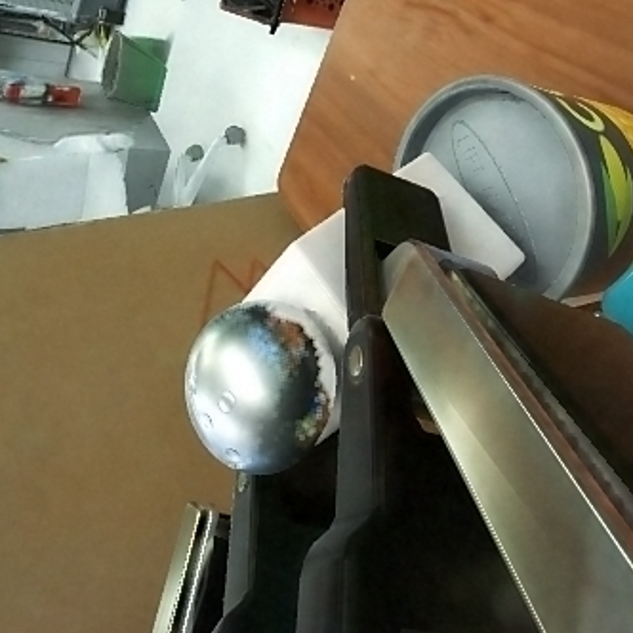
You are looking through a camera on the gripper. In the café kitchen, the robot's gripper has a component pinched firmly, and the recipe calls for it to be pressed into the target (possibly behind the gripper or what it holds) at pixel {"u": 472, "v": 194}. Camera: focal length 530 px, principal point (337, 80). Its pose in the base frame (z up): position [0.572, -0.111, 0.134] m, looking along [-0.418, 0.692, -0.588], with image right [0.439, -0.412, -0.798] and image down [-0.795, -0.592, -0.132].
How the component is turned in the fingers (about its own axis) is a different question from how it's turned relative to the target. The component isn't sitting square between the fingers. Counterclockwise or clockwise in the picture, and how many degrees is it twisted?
Clockwise, 3°
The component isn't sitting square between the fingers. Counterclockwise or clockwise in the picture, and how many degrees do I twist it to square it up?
Counterclockwise, 3°
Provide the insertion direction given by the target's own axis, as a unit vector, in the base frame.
[0.00, 0.00, -1.00]
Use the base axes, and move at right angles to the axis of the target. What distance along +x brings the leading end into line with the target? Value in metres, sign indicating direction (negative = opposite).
0.0130
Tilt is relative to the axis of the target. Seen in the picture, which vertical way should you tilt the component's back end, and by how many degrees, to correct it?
Up, 18°
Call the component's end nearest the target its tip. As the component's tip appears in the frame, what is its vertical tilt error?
Tip tilted up
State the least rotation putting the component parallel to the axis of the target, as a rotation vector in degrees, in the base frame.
[-22, 1, 0]
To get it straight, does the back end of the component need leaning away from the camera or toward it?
Away from the camera
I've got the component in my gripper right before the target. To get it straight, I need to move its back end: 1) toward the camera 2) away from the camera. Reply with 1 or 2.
2
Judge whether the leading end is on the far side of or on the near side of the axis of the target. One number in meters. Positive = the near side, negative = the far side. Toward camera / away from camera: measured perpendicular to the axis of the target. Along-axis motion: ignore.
-0.0074
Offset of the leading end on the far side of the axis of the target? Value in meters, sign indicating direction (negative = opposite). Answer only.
0.0074
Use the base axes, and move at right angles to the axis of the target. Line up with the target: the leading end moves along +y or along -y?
+y
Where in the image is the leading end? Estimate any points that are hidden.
(435, 239)
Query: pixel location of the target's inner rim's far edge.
(397, 200)
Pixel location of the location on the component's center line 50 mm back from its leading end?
(321, 331)
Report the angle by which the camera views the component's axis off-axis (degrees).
35°
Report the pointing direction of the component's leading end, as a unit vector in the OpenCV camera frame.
[0.59, -0.12, 0.80]
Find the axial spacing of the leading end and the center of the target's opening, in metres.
0.0080 m
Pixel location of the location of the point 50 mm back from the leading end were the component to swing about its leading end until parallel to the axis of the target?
(274, 249)
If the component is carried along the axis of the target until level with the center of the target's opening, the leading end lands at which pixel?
(455, 237)
